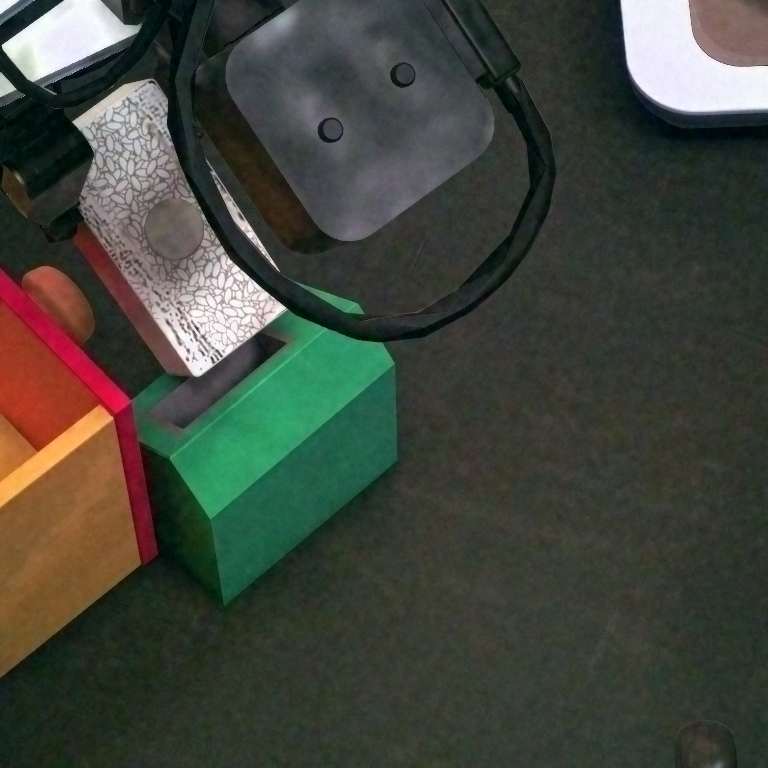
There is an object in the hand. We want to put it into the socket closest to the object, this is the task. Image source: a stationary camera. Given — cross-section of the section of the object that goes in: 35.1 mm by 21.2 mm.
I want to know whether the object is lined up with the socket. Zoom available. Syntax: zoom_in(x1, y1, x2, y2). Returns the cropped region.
zoom_in(40, 150, 460, 570)
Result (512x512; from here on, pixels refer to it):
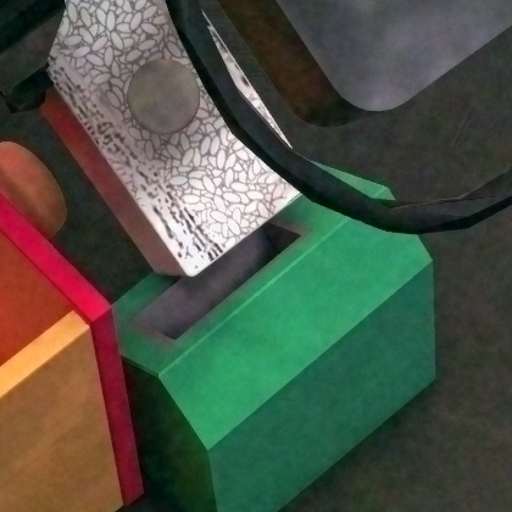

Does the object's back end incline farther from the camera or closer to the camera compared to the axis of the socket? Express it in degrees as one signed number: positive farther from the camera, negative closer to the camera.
12

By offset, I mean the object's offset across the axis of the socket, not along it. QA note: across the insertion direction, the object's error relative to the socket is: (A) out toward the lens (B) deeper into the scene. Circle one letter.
B

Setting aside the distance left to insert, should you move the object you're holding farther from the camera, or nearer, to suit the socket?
Nearer

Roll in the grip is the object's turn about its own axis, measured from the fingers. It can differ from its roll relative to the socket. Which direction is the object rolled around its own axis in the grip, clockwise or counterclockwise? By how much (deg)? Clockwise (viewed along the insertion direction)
1 deg clockwise

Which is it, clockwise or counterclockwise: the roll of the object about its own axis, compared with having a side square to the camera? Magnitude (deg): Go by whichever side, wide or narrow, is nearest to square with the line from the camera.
16 deg counterclockwise

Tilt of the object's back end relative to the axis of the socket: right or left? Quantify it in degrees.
1 deg left
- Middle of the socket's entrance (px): (216, 277)
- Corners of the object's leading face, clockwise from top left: (158, 278), (281, 184), (316, 184), (191, 280)
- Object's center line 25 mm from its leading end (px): (172, 136)
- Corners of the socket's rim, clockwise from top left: (131, 319), (255, 217), (301, 235), (175, 340)
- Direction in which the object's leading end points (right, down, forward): [0.54, 0.81, 0.25]
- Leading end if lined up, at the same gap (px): (205, 260)
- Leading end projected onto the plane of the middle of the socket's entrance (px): (248, 248)
